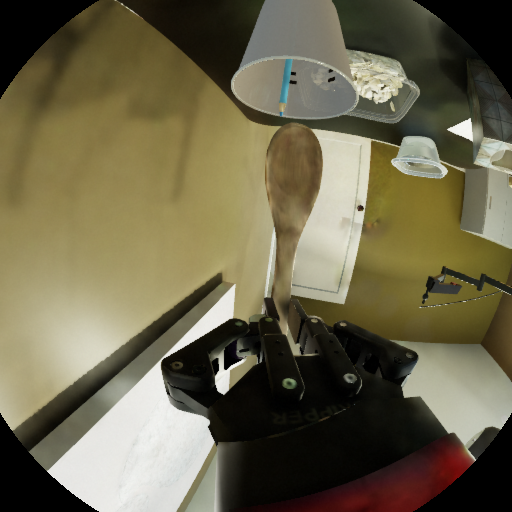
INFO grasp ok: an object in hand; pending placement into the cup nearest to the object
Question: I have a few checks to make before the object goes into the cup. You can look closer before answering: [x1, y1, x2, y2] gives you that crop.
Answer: [170, 50, 430, 310]
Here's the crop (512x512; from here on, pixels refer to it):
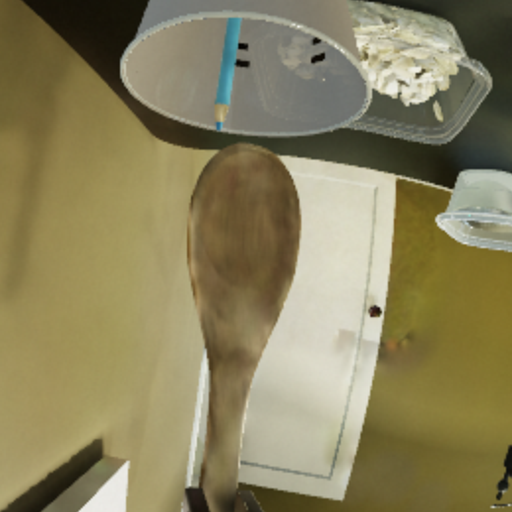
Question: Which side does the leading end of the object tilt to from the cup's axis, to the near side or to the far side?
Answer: far side
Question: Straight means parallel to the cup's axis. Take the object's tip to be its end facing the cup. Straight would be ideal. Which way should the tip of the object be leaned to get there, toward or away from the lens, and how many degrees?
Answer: Toward the lens, 7°
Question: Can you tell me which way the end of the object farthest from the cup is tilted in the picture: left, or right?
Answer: Right
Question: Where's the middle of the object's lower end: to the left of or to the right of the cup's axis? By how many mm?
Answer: 4.8 mm right
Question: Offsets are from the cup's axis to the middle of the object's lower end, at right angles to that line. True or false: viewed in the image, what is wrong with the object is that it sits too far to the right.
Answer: True
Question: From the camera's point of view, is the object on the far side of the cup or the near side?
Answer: The far side
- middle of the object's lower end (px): (252, 146)
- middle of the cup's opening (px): (245, 89)
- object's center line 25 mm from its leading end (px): (249, 199)
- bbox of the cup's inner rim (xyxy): [124, 18, 366, 134]
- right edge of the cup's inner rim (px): (362, 109)
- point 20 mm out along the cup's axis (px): (241, 131)
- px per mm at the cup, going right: 2.6
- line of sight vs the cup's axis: 60°
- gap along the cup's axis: 21.0 mm
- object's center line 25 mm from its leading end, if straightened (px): (246, 201)
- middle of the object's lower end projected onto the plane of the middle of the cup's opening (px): (255, 104)
